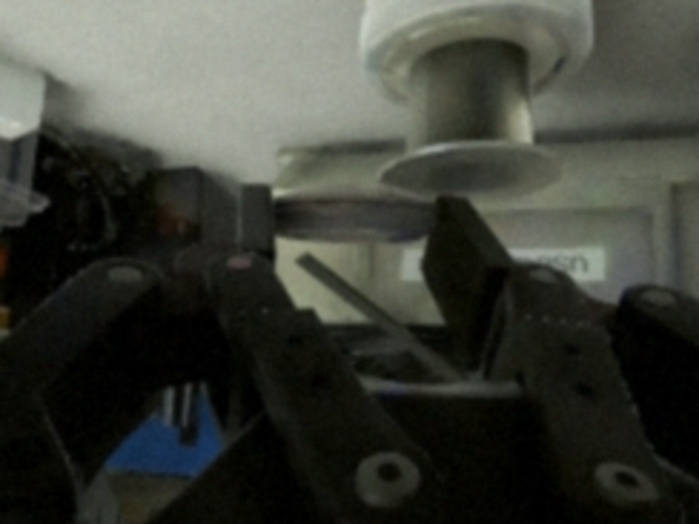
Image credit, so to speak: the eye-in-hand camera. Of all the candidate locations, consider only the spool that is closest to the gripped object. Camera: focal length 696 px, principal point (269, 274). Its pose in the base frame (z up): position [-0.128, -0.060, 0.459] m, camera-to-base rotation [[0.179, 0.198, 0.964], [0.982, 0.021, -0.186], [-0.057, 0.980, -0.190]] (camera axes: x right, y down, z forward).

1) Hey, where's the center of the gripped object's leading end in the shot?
(350, 191)
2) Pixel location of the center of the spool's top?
(467, 179)
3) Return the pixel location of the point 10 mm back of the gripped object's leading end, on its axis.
(349, 232)
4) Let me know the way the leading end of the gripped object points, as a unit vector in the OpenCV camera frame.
[0.03, -1.00, 0.04]
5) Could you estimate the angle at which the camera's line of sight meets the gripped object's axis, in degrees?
80.7 degrees
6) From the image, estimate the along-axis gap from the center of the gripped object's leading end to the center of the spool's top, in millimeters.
5.6 mm
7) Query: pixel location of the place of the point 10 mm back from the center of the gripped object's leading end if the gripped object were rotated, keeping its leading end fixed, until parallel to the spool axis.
(348, 231)
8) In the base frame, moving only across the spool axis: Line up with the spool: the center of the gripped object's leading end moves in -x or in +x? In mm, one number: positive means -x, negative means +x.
-8.1
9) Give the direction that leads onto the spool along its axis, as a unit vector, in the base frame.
[0.00, 0.00, -1.00]
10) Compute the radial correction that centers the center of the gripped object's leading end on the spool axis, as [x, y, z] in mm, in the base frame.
[8.1, 28.4, 0.0]
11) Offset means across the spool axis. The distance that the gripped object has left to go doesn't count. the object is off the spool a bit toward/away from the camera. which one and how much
toward, 8.4 mm
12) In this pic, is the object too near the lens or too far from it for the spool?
Too near
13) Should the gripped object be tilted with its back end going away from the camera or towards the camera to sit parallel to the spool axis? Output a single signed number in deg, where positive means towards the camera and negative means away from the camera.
8.8
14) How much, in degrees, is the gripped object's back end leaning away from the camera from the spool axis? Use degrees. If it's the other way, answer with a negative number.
8.8
